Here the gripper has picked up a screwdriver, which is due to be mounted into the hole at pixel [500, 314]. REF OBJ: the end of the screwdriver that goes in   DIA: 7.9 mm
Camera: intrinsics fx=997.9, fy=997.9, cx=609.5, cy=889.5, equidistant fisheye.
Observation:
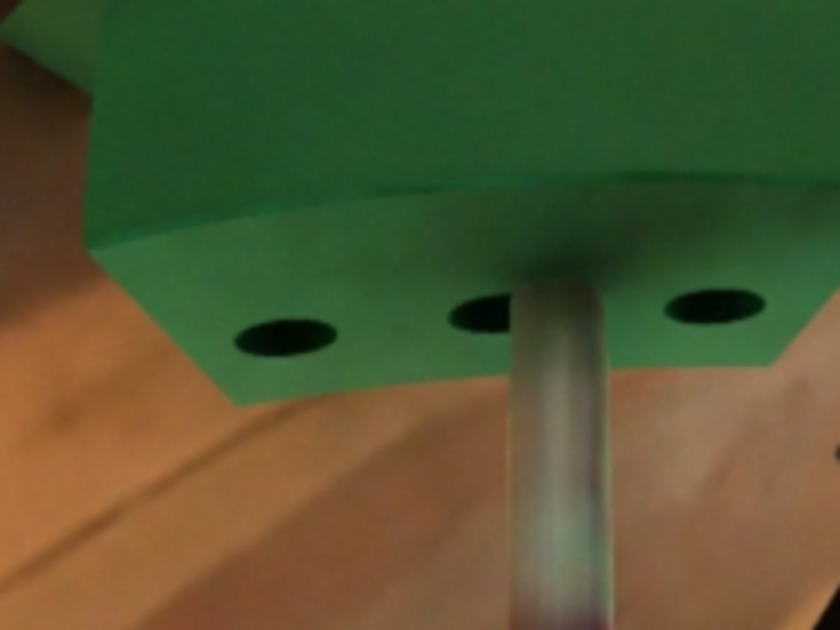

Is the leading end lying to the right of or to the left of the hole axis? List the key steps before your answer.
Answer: Leading end at [558, 300], hole at [500, 314]
Gap along the axis ≈ 1.9 mm
Pushed straight in, it lands at [556, 279]
Its miss has a component of 58.6 px to the right
Scale that way ≈ 11.93 px/mm
Offset = 58.6 / 11.93 = 4.9 mm
So: right

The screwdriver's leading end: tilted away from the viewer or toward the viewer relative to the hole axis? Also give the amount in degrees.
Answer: 10° away

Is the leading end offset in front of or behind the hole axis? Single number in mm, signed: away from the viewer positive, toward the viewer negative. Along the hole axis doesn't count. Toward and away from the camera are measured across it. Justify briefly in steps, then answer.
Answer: Leading end at [558, 300], hole at [500, 314]
Gap along the axis ≈ 1.9 mm
Pushed straight in, it lands at [556, 279]
Its miss has a component of 30.4 px toward the viewer
Scale that way ≈ 4.3 px/mm
Offset = 30.4 / 4.3 = 7.1 mm
So: -7.1

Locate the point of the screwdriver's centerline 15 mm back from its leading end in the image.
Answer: [559, 463]

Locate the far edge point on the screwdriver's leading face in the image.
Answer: [558, 323]

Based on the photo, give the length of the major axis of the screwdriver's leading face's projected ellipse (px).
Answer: 97

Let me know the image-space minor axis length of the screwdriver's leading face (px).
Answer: 49

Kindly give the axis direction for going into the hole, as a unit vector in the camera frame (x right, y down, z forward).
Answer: [-0.08, -0.98, -0.20]

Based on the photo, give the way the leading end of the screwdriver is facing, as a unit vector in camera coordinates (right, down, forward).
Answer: [-0.02, -1.00, -0.03]

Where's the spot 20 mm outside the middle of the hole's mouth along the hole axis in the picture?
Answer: [516, 529]

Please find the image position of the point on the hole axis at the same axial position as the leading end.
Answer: [501, 334]

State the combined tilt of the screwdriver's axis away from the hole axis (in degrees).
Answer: 11
